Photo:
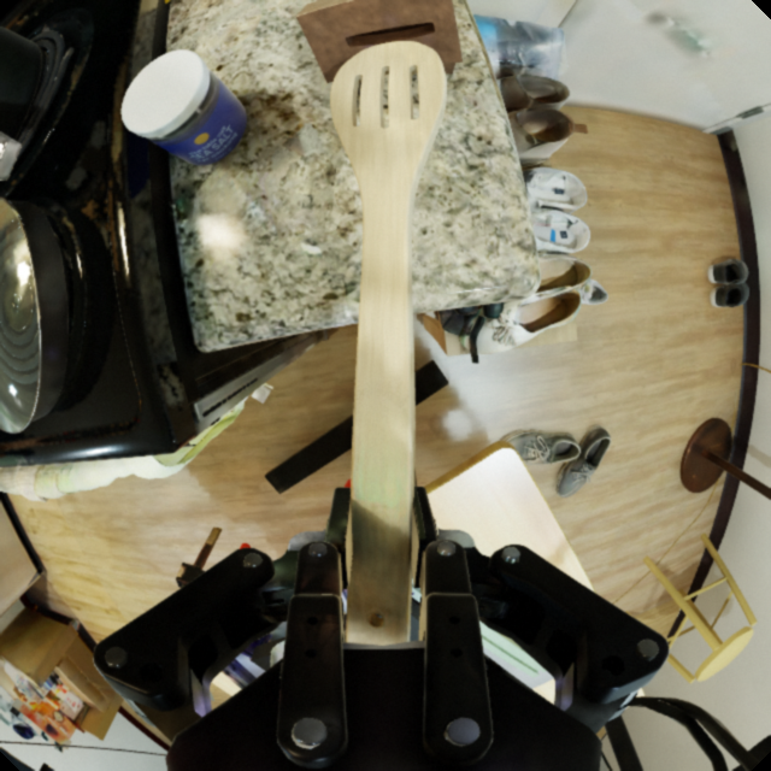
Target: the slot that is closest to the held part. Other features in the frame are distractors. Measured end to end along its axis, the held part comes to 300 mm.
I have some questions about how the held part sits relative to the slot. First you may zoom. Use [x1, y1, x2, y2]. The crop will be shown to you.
[140, 0, 600, 460]
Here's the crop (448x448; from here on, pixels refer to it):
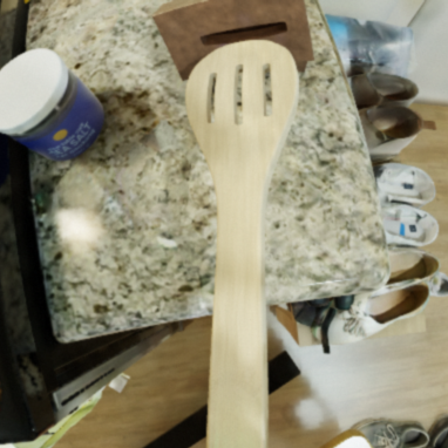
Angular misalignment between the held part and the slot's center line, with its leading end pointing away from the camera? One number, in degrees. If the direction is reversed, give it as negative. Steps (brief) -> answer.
If it were straight, the held part would be seen about 23° from end-on
It's seen about 34° from end-on
Its tail end leans 34 - 23 = 11° away from the camera, so its leading end points towards the camera
Final answer: -11
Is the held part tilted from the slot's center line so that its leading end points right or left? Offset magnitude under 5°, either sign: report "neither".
Left
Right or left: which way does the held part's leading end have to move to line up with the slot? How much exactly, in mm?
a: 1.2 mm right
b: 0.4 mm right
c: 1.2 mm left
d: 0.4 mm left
c
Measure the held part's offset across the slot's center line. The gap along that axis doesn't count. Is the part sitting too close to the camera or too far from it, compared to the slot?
Too close
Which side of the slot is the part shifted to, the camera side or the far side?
The camera side, 5.2 mm.
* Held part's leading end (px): (243, 44)
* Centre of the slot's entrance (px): (243, 34)
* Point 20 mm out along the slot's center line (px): (240, 44)
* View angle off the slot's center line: 21°
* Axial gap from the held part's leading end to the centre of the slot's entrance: 31.4 mm
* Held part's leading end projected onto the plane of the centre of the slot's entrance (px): (247, 28)
